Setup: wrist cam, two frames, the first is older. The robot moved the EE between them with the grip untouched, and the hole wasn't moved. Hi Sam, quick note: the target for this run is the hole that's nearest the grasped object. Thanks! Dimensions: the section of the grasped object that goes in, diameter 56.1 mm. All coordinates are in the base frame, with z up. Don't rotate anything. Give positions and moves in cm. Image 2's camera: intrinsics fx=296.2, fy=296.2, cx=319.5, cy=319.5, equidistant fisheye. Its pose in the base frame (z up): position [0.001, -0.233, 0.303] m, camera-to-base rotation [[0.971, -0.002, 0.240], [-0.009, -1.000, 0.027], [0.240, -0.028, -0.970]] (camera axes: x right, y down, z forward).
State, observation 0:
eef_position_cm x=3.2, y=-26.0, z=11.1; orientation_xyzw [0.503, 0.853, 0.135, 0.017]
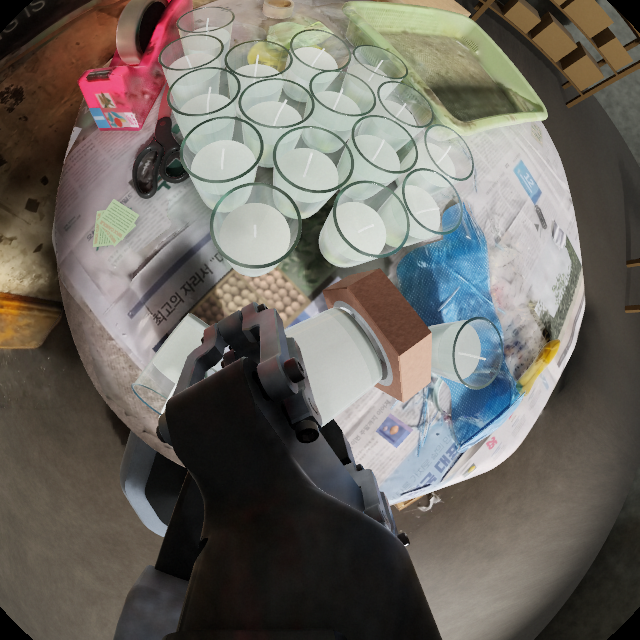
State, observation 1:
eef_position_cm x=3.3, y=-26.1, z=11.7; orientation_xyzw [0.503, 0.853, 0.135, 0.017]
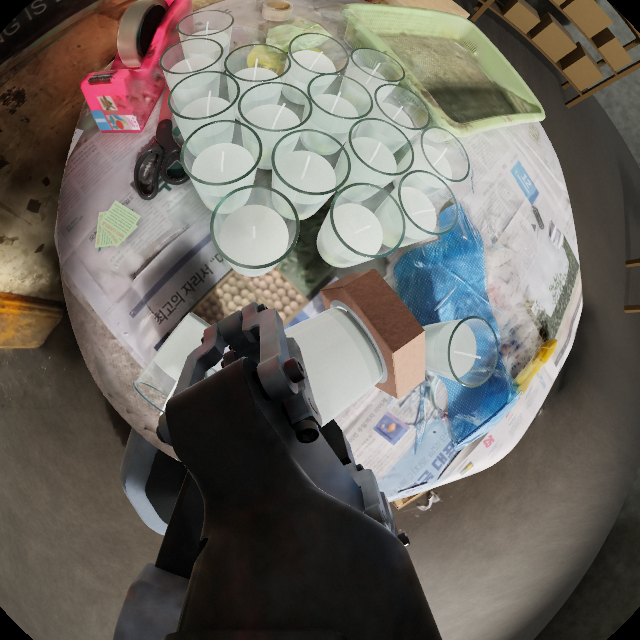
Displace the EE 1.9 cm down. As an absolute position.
x=3.3, y=-26.1, z=9.8

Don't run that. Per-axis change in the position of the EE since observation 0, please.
x=0.1, y=-0.1, z=0.6
